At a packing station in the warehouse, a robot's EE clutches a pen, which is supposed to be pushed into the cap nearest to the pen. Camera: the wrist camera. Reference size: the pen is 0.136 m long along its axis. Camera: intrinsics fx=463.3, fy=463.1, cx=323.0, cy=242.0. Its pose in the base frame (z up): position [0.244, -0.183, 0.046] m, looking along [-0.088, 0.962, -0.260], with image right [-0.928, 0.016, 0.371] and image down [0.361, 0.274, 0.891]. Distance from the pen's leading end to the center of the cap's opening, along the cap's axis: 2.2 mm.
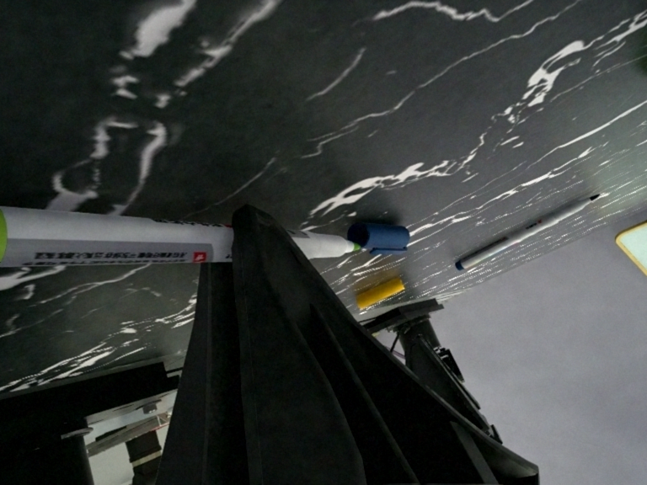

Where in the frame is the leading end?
(359, 246)

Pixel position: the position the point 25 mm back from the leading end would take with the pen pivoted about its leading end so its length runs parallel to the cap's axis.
(325, 246)

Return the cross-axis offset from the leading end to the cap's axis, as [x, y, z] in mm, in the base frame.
[-0.4, -0.3, -5.0]

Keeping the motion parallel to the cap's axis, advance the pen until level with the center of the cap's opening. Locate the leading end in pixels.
(361, 246)

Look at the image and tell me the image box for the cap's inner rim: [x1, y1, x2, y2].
[348, 224, 368, 246]

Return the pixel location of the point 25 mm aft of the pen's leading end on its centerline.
(325, 246)

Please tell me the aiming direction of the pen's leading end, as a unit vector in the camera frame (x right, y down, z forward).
[0.55, 0.02, 0.83]

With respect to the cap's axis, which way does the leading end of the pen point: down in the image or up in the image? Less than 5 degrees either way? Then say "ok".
ok

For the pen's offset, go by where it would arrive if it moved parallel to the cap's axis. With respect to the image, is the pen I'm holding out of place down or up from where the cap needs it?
down

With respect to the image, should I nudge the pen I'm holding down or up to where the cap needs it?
up

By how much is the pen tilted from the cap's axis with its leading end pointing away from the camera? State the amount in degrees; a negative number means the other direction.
0

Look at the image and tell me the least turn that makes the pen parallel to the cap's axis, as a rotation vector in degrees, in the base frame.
[0, 0, 0]

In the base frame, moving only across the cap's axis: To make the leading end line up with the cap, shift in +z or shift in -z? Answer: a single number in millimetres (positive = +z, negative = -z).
-5.0

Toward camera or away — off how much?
2.0 mm toward the camera.
